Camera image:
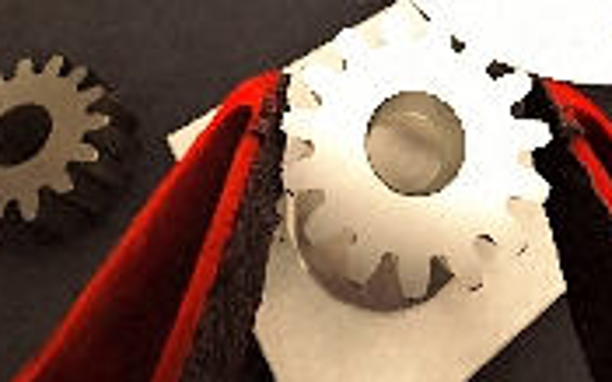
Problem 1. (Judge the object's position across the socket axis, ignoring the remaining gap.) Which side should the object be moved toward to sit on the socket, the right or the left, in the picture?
left
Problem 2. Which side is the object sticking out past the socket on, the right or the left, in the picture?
right
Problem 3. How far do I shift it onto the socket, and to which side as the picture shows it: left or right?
4 mm to the left
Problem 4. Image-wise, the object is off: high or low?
High
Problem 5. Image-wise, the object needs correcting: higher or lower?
Lower
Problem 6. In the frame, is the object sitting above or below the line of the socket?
Above
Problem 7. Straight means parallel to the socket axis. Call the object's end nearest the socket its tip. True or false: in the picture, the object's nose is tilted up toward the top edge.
True
